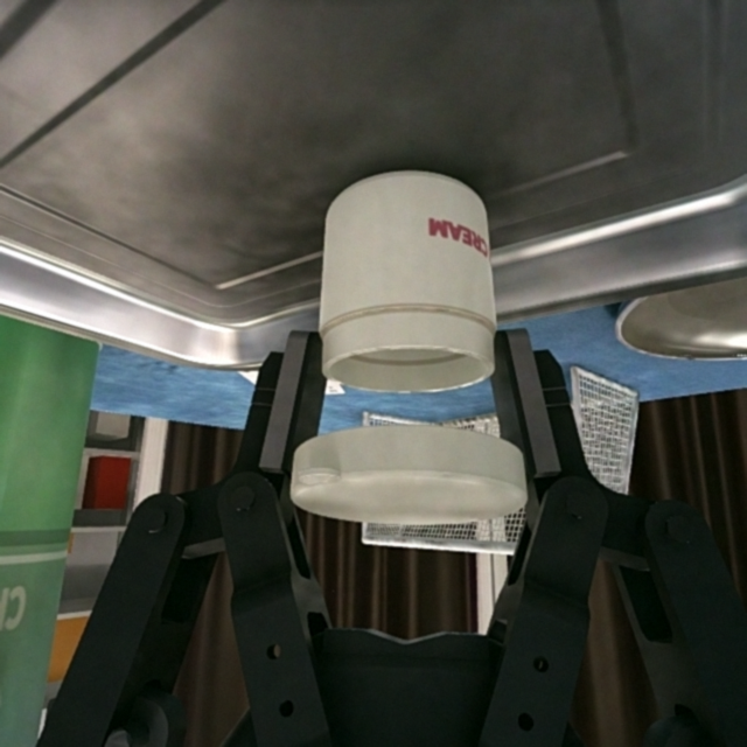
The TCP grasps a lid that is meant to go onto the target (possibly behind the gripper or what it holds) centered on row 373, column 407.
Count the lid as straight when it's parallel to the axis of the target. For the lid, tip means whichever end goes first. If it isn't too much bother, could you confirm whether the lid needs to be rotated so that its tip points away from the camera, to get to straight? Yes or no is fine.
No
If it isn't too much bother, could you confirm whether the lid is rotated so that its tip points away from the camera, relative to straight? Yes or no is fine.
Yes
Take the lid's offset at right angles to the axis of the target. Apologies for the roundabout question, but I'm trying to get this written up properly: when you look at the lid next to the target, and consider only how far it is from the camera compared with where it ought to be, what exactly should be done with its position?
Move it farther from the camera
